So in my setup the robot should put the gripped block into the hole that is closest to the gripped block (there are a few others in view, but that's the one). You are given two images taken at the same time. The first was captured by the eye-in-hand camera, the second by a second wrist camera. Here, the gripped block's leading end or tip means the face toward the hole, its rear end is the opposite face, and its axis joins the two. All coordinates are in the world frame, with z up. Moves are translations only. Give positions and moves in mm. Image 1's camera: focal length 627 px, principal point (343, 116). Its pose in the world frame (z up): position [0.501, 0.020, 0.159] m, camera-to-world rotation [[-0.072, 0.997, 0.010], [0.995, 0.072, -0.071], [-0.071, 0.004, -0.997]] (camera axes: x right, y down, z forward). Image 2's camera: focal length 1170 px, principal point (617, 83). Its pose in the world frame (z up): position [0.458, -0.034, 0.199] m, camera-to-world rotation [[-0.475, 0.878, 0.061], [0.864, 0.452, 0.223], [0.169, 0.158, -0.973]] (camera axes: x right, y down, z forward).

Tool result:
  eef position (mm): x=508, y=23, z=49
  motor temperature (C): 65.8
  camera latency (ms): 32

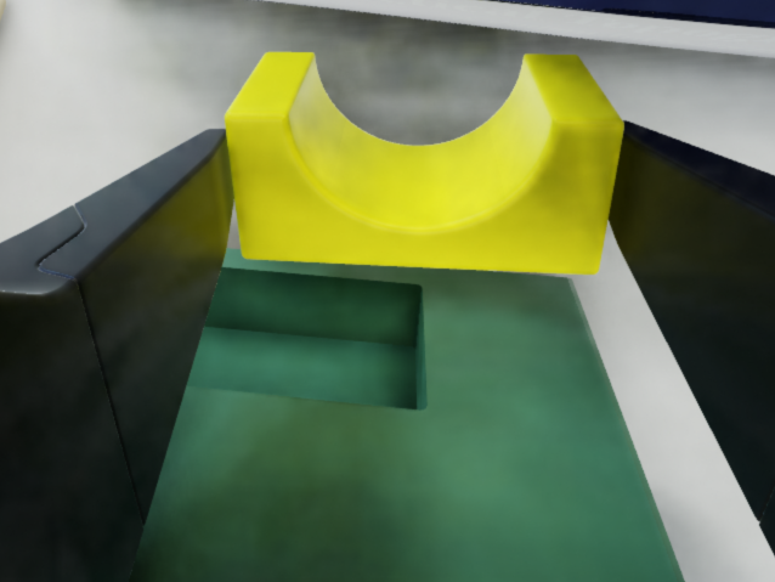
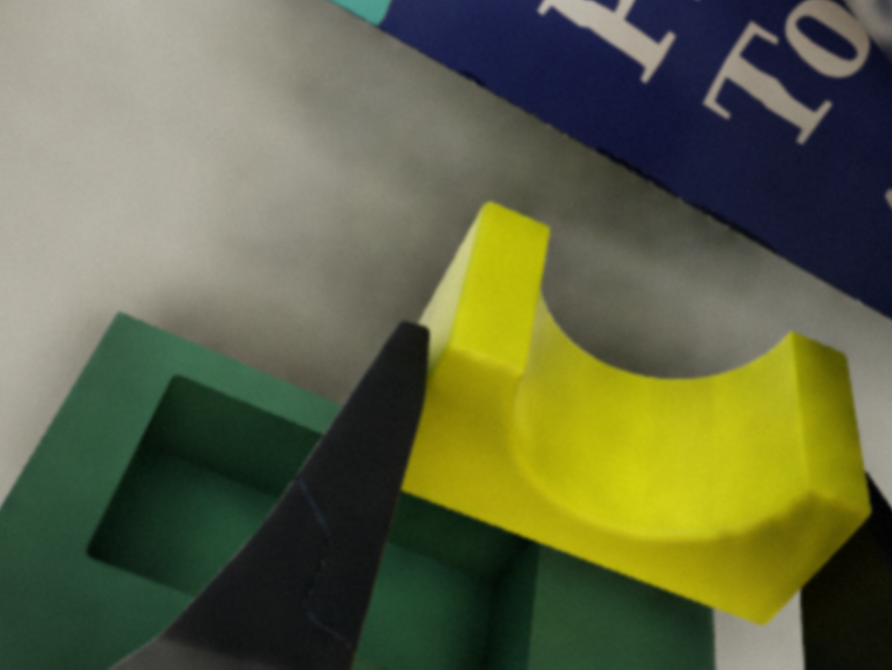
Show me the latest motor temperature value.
65.8 C

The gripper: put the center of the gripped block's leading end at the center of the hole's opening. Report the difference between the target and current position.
x=22, y=-28, z=1
